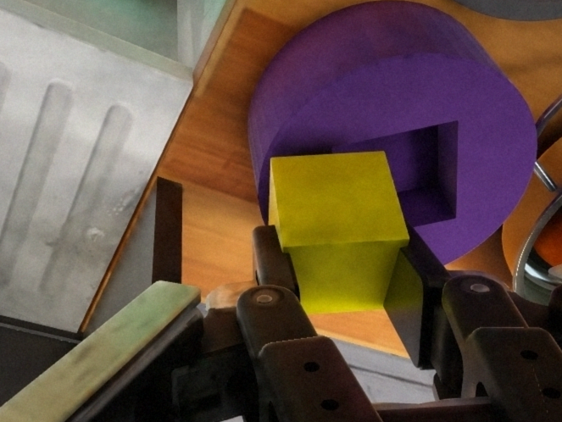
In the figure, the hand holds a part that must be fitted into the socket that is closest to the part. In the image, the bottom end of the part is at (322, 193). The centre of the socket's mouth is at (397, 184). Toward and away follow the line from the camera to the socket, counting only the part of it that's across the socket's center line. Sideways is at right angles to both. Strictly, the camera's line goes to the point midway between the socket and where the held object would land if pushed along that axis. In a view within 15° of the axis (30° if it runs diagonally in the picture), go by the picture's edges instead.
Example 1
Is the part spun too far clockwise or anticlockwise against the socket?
clockwise
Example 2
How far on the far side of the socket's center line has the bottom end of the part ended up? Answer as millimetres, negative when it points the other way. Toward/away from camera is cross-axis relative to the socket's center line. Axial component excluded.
-9
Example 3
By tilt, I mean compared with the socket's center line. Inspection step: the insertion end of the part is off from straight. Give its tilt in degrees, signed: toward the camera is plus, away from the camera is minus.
9.8°
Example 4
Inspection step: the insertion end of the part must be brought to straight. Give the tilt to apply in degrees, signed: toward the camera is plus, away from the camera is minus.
-9.8°
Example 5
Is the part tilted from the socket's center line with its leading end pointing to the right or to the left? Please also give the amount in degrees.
Right, 4.6°
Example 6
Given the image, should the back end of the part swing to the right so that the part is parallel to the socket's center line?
Yes
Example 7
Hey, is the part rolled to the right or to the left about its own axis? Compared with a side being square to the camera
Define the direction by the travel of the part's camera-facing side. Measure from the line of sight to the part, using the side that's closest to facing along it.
Right
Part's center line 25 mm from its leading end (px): (337, 269)
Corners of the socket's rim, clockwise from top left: (331, 147), (458, 120), (456, 218), (343, 241)
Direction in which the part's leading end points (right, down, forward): [-0.07, -0.78, 0.62]
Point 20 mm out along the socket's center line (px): (417, 231)
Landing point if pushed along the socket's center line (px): (320, 185)
